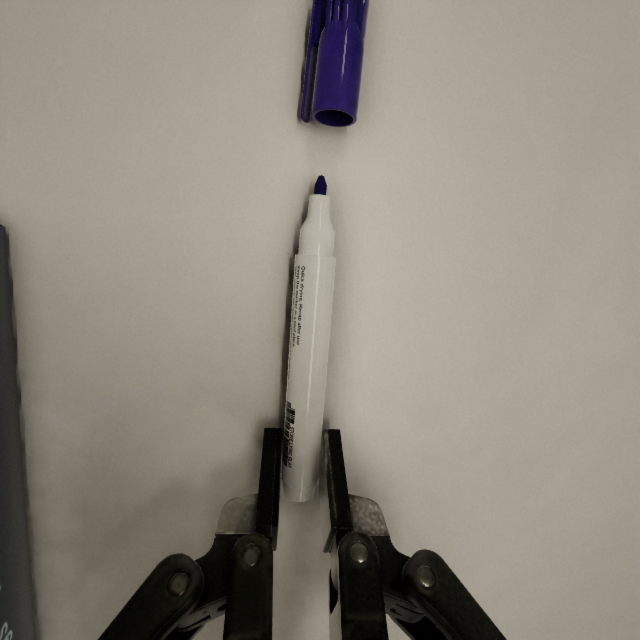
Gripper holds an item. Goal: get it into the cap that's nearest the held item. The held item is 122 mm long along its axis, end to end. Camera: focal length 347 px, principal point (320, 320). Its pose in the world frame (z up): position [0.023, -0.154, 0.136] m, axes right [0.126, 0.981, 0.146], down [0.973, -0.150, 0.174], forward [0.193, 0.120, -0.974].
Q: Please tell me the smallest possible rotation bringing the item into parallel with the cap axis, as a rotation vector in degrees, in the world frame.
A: [0, 2, -1]

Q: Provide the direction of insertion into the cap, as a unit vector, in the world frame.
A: [-0.97, 0.23, 0.00]

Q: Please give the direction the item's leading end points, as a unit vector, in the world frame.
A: [-0.98, 0.21, -0.03]

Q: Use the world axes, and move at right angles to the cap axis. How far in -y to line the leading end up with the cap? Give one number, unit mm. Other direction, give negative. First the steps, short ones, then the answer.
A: Move right ≈ 2.3 mm, along [0.23, 0.96, 0.13]
Move away from the camera ≈ -0.3 mm, along [0.03, 0.13, -0.99]
y: 2.3 × 0.96 + -0.3 × 0.13 = 2.2 mm
Answer: -2.2

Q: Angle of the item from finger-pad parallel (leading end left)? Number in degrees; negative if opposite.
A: -1

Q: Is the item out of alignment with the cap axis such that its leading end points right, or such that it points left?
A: left

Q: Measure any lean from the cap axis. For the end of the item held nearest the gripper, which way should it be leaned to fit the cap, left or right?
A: left

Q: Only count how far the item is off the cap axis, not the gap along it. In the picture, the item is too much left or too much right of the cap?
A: Too much left

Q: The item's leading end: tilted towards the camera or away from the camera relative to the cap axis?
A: away

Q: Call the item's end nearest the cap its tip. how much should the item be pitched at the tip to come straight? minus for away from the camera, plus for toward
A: +2°
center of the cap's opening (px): (334, 118)
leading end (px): (321, 174)
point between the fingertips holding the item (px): (300, 441)
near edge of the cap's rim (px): (335, 110)
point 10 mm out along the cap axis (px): (330, 149)
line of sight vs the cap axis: 69 deg
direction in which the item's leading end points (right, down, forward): [0.07, -0.99, -0.13]
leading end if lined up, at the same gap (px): (328, 175)
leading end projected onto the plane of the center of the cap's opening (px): (327, 118)
